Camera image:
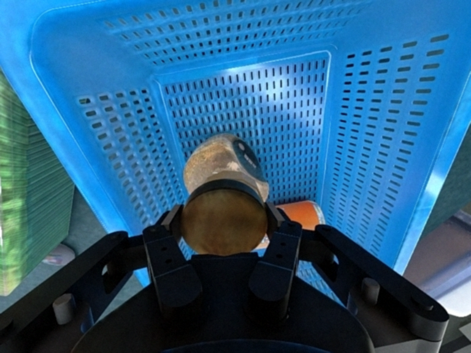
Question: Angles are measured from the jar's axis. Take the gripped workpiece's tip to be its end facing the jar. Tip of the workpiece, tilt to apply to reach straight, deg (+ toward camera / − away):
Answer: 5°
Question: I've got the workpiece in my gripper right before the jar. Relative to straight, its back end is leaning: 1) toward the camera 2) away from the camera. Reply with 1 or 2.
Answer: 1
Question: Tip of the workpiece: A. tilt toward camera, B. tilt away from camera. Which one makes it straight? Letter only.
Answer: A
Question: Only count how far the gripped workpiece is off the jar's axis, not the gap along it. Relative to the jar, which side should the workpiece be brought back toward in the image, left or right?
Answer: Right
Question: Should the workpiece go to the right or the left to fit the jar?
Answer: It should go to the right.
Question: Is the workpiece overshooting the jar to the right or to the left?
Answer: left
